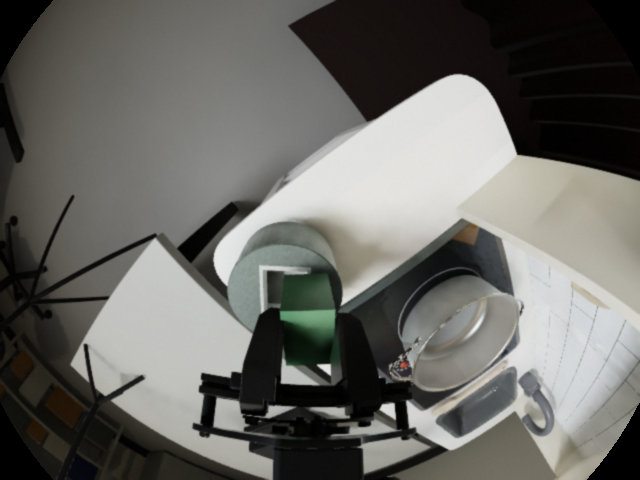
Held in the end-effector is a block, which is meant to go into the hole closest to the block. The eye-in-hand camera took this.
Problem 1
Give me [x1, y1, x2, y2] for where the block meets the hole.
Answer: [240, 240, 390, 390]
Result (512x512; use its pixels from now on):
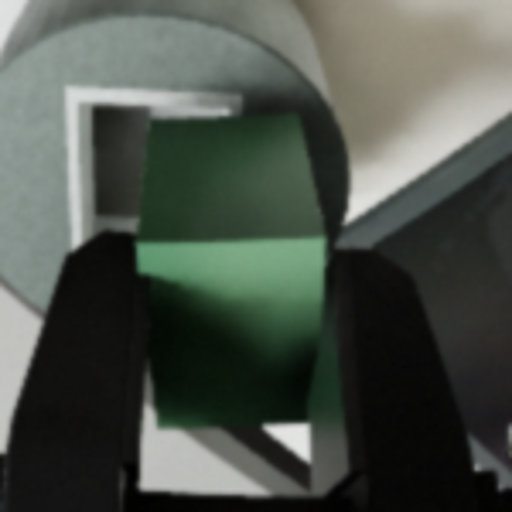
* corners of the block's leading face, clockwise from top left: (149, 117), (298, 113), (294, 285), (162, 290)
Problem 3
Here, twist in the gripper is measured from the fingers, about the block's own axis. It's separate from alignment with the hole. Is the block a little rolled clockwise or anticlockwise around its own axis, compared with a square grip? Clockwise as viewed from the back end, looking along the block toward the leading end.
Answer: anticlockwise
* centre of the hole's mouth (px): (151, 199)
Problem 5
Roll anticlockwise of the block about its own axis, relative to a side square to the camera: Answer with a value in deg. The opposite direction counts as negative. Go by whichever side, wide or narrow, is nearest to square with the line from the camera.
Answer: -1
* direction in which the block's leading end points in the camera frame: [-0.08, -0.34, 0.94]
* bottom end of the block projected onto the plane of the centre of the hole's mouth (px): (225, 195)
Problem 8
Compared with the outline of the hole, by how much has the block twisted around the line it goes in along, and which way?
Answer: Anticlockwise, 4°.
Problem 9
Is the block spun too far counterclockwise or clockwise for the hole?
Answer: Counterclockwise
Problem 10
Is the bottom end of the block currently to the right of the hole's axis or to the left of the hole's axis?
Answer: right
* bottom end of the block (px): (226, 208)
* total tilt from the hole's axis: 0°
